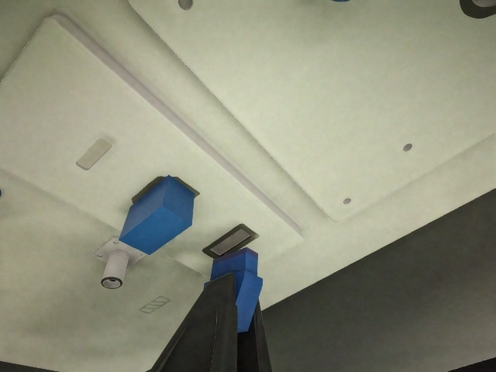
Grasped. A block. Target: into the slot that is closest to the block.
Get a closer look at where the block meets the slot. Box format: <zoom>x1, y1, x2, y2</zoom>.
<zoom>180, 170, 310, 300</zoom>
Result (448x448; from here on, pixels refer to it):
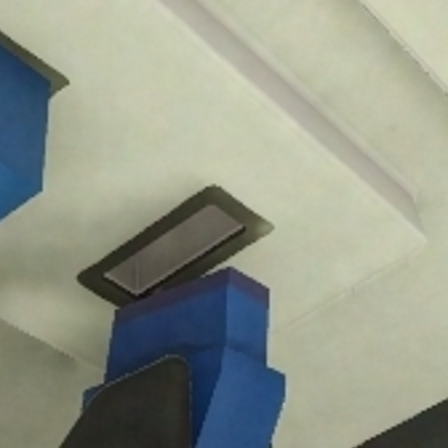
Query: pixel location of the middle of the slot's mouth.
(173, 254)
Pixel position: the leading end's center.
(190, 299)
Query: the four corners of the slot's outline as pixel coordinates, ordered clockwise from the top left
(98, 278), (211, 202), (249, 229), (137, 301)
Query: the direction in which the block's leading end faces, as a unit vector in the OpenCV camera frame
[0.06, -0.77, 0.64]
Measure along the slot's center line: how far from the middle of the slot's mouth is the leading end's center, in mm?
13 mm
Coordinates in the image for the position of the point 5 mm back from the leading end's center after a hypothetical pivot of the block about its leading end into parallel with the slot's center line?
(194, 337)
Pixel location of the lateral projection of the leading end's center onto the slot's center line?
(181, 341)
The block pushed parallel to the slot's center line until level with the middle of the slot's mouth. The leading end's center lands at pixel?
(180, 211)
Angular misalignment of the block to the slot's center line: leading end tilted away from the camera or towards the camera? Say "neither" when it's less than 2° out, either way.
Towards
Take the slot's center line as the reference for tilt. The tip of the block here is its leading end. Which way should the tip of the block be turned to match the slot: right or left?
Left
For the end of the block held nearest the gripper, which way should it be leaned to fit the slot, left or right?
right
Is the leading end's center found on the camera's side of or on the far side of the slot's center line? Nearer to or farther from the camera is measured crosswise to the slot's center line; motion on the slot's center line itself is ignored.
Camera's side
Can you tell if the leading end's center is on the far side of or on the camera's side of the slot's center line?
Camera's side
